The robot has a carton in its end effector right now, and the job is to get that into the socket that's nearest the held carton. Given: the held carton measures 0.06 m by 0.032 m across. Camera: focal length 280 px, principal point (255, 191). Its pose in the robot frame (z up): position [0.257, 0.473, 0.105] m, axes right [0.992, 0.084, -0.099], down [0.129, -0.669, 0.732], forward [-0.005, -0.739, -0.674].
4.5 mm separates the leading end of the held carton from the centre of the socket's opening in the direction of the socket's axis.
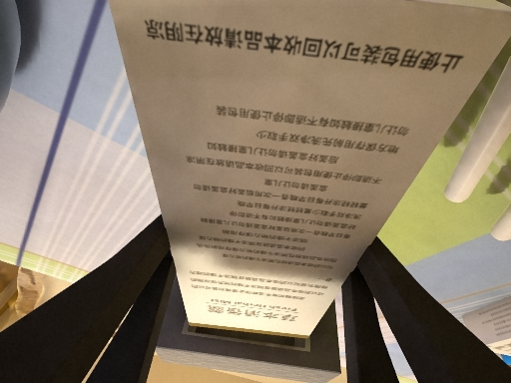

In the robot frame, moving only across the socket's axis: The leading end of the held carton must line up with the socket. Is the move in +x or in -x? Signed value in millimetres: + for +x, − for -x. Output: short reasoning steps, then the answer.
Move right ≈ -0.1 mm, along [1.00, 0.00, 0.08]
Move away from the camera ≈ -1.8 mm, along [0.08, 0.00, -1.00]
x: -0.1 × 1.0 + -1.8 × 0.08 = -0.2 mm
Answer: -0.2
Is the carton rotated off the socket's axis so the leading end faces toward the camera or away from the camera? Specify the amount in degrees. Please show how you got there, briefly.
If it were straight, the carton would be seen about 21° from end-on
It's seen about 23° from end-on
Its tail end leans 23 - 21 = 2° away from the camera, so its leading end points toward the camera
Answer: toward, 2°
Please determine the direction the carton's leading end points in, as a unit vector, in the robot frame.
[0.01, -1.00, 0.04]
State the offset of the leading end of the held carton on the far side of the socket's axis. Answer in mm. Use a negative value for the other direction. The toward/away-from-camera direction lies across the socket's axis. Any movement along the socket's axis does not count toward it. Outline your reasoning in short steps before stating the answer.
Leading end at (251, 301), socket at (249, 307)
Gap along the axis ≈ 4.5 mm
Pushed straight in, it lands at (250, 304)
Its miss has a component of 3.3 px away from the camera
Scale that way ≈ 1.84 px/mm
Offset = 3.3 / 1.84 = 1.8 mm
Answer: 1.8
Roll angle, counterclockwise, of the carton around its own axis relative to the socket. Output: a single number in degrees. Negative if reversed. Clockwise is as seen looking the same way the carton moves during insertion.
1
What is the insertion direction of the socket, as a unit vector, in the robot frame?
[0.00, -1.00, 0.00]
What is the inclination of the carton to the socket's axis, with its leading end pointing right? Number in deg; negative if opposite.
1
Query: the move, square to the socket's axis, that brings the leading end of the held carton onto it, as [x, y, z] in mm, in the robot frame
[-0.2, 0.0, 1.8]
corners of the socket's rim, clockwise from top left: (202, 272), (304, 286), (305, 348), (187, 331)
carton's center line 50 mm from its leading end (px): (259, 250)
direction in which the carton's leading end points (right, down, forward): [-0.08, 0.70, 0.71]
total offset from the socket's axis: 1.8 mm
